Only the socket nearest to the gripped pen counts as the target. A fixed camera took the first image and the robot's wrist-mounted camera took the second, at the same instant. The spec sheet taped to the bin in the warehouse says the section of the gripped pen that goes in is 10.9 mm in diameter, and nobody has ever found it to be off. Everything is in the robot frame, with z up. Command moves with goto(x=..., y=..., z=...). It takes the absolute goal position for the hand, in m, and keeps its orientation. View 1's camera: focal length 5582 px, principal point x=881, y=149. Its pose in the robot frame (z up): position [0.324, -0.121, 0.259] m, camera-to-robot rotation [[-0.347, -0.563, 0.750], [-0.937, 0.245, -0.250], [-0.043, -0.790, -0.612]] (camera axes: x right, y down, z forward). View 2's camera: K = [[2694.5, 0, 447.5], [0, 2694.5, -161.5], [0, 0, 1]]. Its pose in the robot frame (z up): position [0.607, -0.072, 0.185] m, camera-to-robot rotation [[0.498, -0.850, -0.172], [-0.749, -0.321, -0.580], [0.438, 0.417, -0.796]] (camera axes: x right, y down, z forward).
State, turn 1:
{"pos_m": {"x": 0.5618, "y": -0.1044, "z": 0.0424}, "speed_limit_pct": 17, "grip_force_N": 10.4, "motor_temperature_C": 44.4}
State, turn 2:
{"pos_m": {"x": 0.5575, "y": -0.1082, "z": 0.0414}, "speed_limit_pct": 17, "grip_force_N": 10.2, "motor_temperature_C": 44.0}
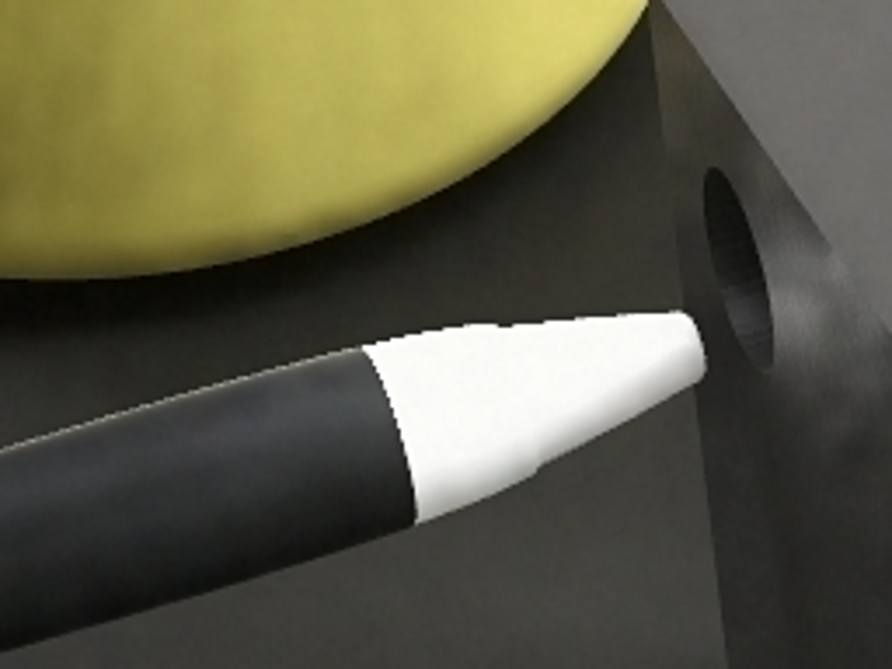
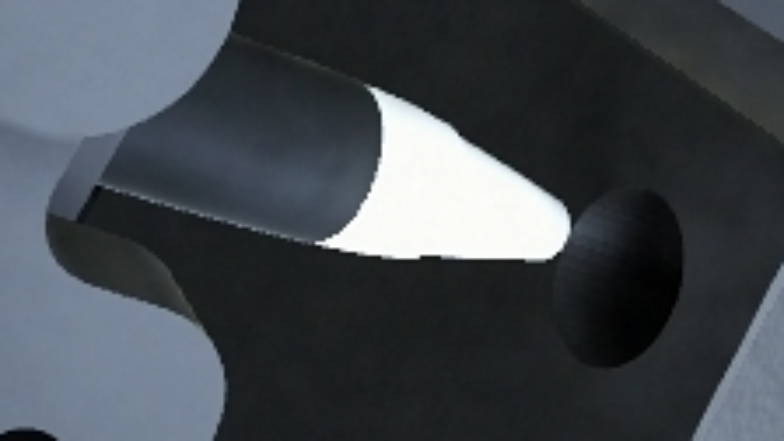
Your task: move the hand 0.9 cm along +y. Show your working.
Now at {"x": 0.5575, "y": -0.1082, "z": 0.0414}
Move by {"x": 0.0000, "y": 0.0090, "z": 0.0000}
x: 0.5575 + 0.0000 = 0.5575
y: -0.1082 + 0.0090 = -0.0992
z: 0.0414 + 0.0000 = 0.0414
So: goto(x=0.5575, y=-0.0992, z=0.0414)

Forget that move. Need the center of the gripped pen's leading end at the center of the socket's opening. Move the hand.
goto(x=0.5576, y=-0.1111, z=0.0458)

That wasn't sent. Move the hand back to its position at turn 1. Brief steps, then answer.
Now at {"x": 0.5575, "y": -0.1082, "z": 0.0414}
Move by {"x": 0.0043, "y": 0.0038, "z": 0.0010}
x: 0.5575 + 0.0043 = 0.5618
y: -0.1082 + 0.0038 = -0.1044
z: 0.0414 + 0.0010 = 0.0424
So: goto(x=0.5618, y=-0.1044, z=0.0424)
